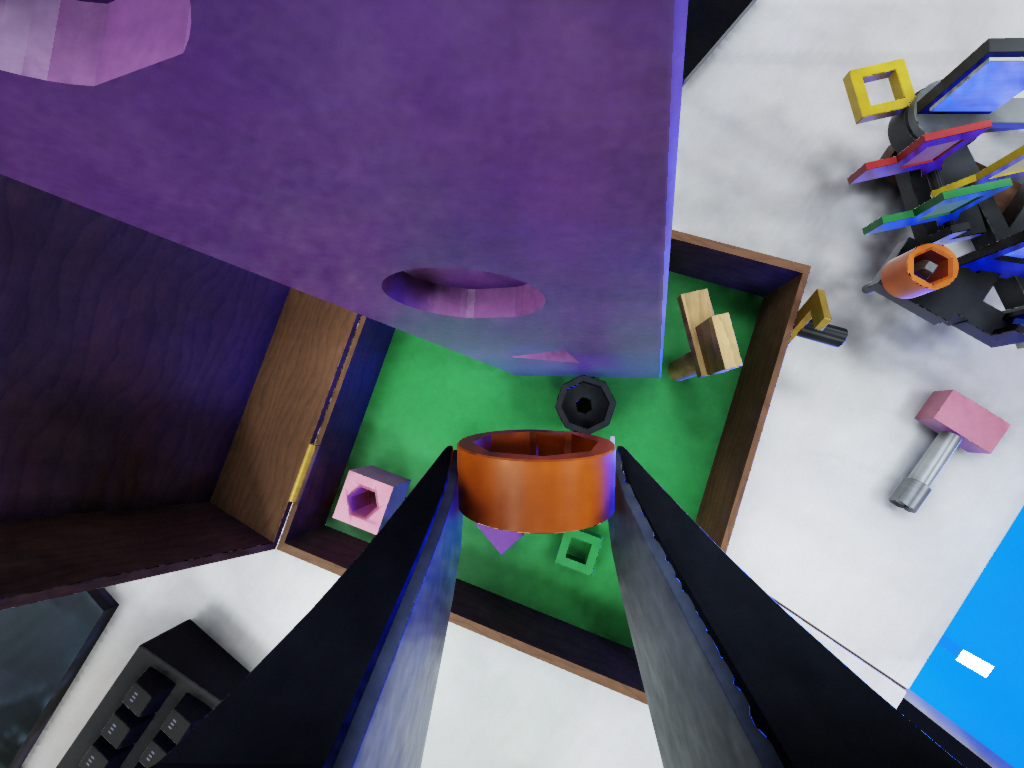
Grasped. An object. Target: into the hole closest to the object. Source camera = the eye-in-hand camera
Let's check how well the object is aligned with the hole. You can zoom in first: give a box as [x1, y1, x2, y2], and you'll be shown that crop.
[290, 160, 790, 660]
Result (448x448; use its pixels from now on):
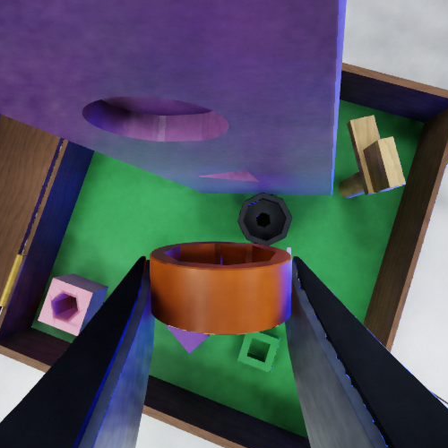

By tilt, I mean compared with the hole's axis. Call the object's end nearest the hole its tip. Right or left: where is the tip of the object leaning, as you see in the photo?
left

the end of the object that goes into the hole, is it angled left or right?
left

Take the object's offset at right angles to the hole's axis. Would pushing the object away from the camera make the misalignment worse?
No

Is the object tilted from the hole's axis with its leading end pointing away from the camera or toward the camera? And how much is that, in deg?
8° toward

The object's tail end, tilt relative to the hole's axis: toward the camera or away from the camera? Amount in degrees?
8° away
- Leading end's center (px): [220, 252]
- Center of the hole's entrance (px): [156, 123]
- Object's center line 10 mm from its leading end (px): [219, 294]
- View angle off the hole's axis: 73°
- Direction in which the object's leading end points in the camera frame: [0.00, -1.00, -0.05]
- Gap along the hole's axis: 30.4 mm
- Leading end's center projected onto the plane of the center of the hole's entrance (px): [226, 126]
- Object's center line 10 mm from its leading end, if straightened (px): [217, 295]
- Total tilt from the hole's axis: 9°
